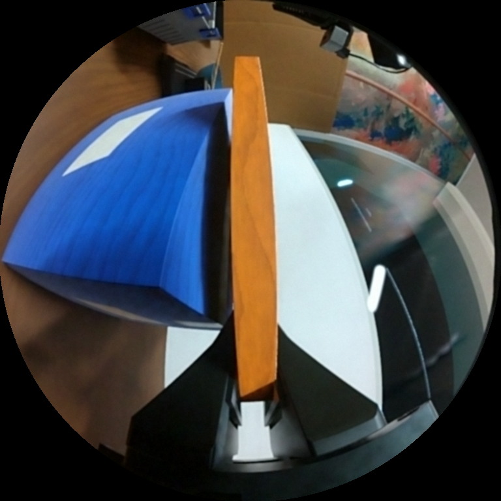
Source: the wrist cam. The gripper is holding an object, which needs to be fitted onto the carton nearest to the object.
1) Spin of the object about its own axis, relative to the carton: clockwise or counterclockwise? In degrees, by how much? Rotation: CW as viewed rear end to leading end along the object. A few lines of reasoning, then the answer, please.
Across its leading end, its midline runs from [236, 126] to [240, 332]
Matched to the carton, that would run from [237, 157] to [239, 347]
So it's rolled about 28° counterclockwise
Answer: 28° counterclockwise
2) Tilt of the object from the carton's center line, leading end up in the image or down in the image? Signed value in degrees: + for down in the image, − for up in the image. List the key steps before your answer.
Leading end at [237, 217]
10 mm back along its center line: [255, 217]
If it were straight, that would be at [255, 217]
The difference has a component of 0.3 px up in the image
At about 1.86 px/mm, that's 0.3 / 1.86 = 0.2 mm
Its rear end leans asin(0.2 / 10) = 1° that way, so its leading end points down in the image
Answer: 1
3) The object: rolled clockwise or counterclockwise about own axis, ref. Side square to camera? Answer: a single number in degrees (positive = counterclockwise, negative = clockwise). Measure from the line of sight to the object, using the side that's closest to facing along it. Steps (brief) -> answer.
Across its leading end, its midline runs from [236, 126] to [240, 332]
Square to the camera, that would run from [236, 114] to [240, 321]
So it's rolled about 12° clockwise
Answer: -12
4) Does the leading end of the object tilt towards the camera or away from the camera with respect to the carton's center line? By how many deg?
1° towards
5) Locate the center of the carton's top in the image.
[228, 206]
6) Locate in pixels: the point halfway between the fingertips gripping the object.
[248, 318]
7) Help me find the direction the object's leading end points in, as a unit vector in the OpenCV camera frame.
[-1.00, 0.03, -0.05]
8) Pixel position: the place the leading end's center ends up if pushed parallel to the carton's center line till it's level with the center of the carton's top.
[224, 218]
